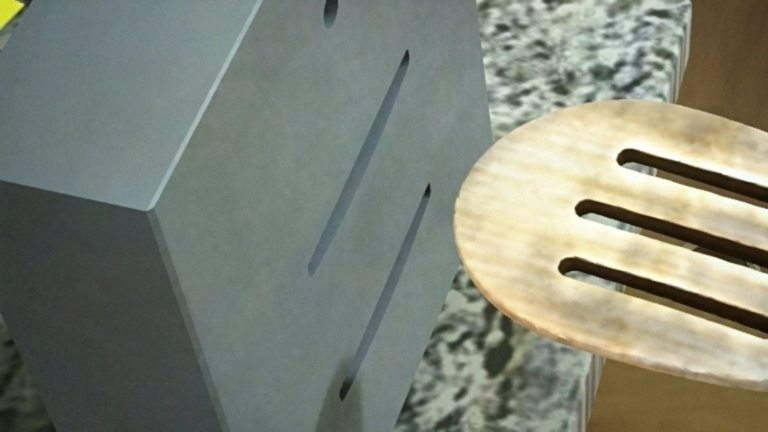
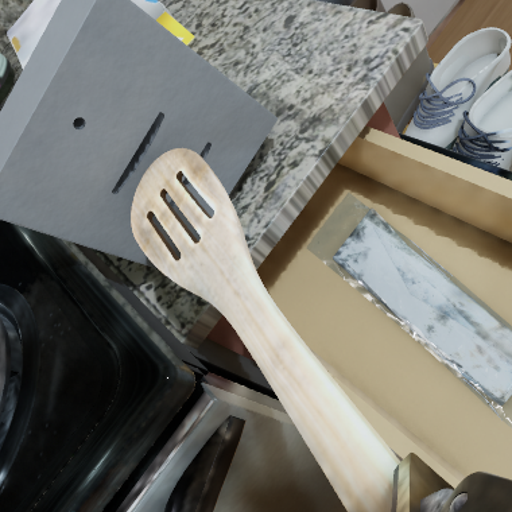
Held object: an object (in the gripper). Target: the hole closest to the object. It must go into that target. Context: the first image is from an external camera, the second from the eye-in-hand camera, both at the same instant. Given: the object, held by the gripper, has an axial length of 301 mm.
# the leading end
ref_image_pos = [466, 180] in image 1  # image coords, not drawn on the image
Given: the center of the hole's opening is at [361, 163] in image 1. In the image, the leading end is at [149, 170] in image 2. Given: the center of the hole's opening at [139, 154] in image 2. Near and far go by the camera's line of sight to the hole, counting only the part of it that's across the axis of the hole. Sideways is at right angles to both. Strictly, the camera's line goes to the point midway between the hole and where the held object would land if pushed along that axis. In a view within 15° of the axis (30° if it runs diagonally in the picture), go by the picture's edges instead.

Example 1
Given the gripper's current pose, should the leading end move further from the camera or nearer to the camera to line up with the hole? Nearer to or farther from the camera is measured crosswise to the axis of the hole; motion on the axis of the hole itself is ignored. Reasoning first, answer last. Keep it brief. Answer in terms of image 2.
Image 2: leading end at [149, 170], hole at [139, 154]
Image 1: leading end at [466, 180], hole at [361, 163]
Let g be the gap along the axis, d the offset away from image 2's camera, and s the offset downward in image 2
s ≈ 3.3 mm
In image 2 it looks 9.7 mm out along the axis: 0.57 g + 0.82 d - 0.01 s = 9.7
In image 1 it looks 20.1 mm out along the axis: 0.95 g + 0.2 d - 0.24 s = 20.1
Solving: g = 22.8 mm, d = -4.0 mm
So: Further
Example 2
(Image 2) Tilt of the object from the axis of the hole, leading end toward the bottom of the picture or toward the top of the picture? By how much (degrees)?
Up, 8°
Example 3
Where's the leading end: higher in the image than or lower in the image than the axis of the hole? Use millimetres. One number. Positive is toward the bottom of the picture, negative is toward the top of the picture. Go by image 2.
3.3
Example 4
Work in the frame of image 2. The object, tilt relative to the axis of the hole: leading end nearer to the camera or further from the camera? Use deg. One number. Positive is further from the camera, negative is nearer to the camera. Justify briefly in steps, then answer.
Leading end at [149, 170]
50 mm back along its center line: [182, 219]
If it were straight, that would be at [193, 211]
The difference has a component of 1.8 px nearer to the camera
At about 1.46 px/mm, that's 1.8 / 1.46 = 1.2 mm
Its tail end leans asin(1.2 / 50) = 1° that way, so its leading end points further from the camera
So: 1
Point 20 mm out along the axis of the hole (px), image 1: [458, 183]
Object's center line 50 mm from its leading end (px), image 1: [715, 249]
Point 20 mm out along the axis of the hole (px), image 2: [154, 168]
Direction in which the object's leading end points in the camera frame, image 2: [-0.45, -0.59, 0.67]
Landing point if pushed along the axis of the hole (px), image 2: [131, 155]
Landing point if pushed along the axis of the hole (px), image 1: [354, 157]
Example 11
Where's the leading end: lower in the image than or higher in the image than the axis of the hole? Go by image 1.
Higher
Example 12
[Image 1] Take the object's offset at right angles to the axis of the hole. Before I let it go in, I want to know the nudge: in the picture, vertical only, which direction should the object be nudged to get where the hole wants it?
Down
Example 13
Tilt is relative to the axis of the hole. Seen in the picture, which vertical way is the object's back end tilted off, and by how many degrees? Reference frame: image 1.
Down, 4°
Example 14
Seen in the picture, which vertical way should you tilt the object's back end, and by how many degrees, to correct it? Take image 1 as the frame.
Up, 4°
